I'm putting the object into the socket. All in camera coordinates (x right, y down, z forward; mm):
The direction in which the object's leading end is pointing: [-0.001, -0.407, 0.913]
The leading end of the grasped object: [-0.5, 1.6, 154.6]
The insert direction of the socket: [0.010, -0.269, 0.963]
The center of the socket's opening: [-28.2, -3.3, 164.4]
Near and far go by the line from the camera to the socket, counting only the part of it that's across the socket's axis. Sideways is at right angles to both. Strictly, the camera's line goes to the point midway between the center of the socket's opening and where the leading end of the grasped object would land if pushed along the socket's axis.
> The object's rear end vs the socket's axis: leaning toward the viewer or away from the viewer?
away

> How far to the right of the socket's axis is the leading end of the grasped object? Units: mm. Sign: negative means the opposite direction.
26.8

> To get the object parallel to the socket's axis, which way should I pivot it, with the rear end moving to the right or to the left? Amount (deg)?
left, 3.6 deg
